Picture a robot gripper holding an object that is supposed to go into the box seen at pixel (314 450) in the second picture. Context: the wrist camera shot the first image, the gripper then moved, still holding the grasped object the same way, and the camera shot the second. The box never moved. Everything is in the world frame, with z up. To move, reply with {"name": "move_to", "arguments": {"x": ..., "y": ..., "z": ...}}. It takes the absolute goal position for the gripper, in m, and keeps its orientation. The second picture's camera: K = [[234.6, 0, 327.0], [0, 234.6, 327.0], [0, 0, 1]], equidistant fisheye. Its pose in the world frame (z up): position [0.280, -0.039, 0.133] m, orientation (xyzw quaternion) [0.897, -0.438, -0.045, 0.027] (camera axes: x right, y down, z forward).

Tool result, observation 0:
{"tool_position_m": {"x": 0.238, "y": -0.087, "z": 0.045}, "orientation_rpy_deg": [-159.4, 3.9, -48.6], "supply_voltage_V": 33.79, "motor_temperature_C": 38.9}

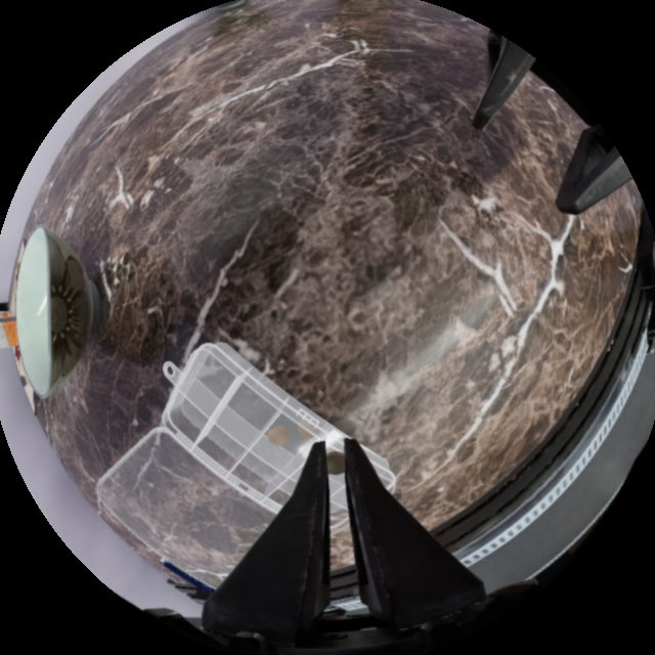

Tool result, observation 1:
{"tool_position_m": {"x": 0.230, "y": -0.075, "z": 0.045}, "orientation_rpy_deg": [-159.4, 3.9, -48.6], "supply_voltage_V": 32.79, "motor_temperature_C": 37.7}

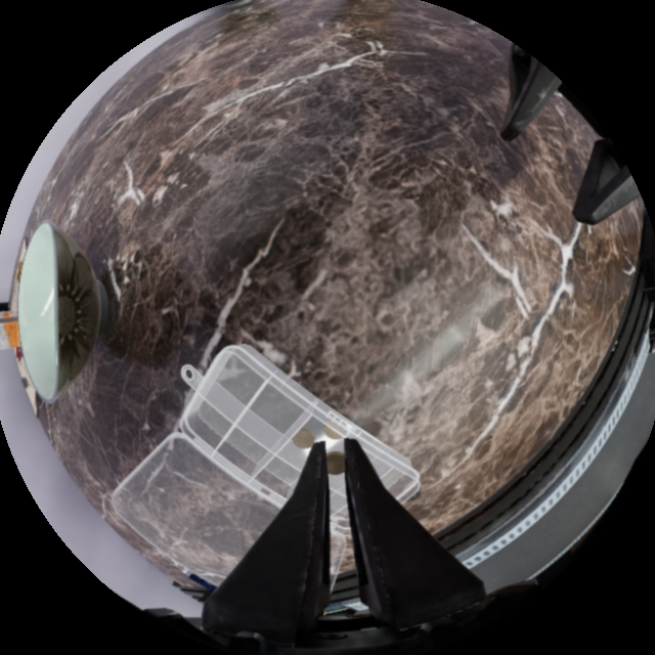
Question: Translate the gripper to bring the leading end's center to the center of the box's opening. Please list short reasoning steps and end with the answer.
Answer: Now at {"x": 0.230, "y": -0.075, "z": 0.045}
Move by {"x": -0.004, "y": 0.010, "z": -0.003}
x: 0.230 - 0.004 = 0.226
y: -0.075 + 0.010 = -0.065
z: 0.045 - 0.003 = 0.042
Final answer: {"name": "move_to", "arguments": {"x": 0.226, "y": -0.065, "z": 0.042}}
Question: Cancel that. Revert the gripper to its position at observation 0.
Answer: {"name": "move_to", "arguments": {"x": 0.238, "y": -0.087, "z": 0.045}}
